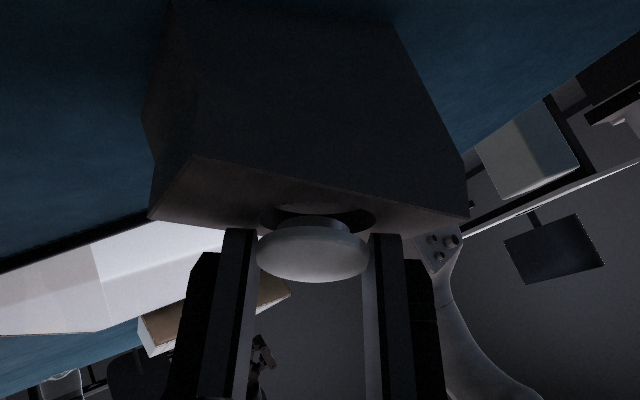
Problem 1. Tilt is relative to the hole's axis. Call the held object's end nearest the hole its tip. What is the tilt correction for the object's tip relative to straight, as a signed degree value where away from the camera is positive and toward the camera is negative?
-11°

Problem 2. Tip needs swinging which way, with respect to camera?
Toward the camera.

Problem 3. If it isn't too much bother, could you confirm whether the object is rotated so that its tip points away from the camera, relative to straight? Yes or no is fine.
Yes

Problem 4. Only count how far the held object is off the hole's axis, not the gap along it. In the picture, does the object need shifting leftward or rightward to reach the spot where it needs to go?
It needs shifting rightward.

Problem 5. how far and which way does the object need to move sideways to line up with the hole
0.9 mm right
